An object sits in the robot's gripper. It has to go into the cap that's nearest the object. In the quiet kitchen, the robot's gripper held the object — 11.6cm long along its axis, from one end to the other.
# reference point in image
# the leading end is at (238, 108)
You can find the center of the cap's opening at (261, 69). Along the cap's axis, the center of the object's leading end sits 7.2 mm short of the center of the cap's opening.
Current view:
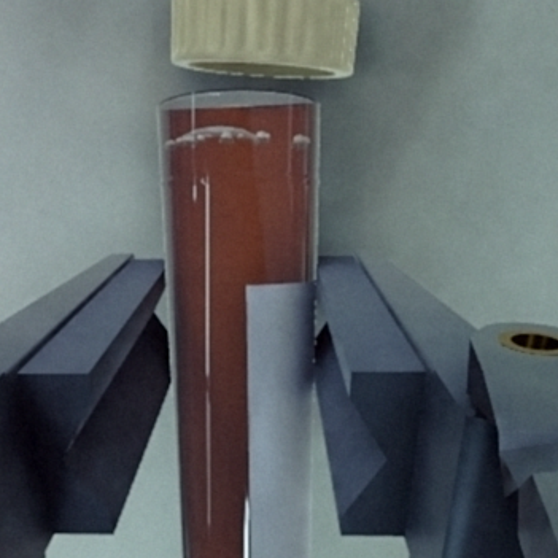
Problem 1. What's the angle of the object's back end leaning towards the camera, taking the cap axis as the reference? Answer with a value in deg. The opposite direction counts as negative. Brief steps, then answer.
If it were straight, the object would be seen about 89° from end-on
It's seen about 79° from end-on
Its back end leans 89 - 79 = 10° closer to the camera, so its leading end points farther from the camera
Answer: 10
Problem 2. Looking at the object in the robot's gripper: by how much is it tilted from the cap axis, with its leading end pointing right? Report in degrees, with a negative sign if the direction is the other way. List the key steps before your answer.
Leading end at (238, 108)
50 mm back along its center line: (242, 392)
If it were straight, that would be at (226, 377)
The difference has a component of 17.5 px right
At about 4.97 px/mm, that's 17.5 / 4.97 = 3.5 mm
Its back end leans asin(3.5 / 50) = 4° that way, so its leading end points left
Answer: -4
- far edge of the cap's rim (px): (260, 75)
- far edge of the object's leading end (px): (239, 124)
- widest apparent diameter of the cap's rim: 147 px
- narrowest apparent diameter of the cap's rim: 14 px
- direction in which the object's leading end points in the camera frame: [-0.01, -0.96, -0.27]
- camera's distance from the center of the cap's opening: 12.4 cm
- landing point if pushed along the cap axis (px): (240, 58)
